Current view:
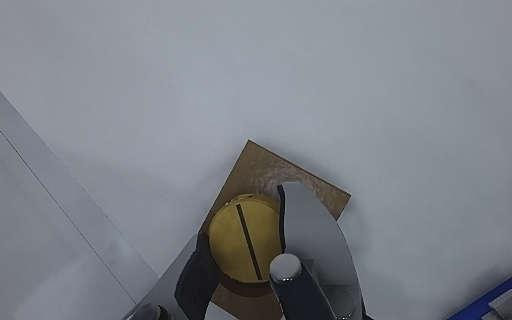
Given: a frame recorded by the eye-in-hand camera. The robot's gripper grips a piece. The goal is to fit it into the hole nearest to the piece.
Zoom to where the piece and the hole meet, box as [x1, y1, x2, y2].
[130, 40, 400, 310]
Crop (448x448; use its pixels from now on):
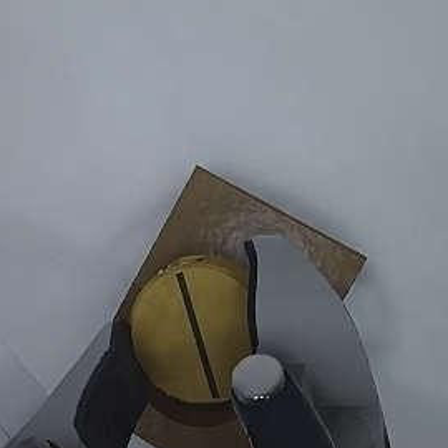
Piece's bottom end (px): (205, 315)
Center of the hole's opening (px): (198, 359)
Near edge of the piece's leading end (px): (226, 257)
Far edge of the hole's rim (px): (175, 422)
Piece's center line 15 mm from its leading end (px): (198, 334)
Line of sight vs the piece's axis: 21 degrees
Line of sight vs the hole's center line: 24 degrees
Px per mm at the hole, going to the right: 3.0
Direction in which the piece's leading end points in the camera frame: [0.12, -0.04, 0.99]
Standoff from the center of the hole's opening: 9 mm
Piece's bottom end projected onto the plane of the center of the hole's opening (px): (208, 308)
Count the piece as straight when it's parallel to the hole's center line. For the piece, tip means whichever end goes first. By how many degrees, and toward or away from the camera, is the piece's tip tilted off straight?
3 degrees, toward the camera.
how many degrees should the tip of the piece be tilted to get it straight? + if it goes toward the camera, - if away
-3°
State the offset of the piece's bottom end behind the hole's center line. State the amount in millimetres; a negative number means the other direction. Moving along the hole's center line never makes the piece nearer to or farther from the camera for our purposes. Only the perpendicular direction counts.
-18
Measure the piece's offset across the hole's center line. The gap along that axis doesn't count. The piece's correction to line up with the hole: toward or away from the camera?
Away
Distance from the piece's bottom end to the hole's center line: 18 mm
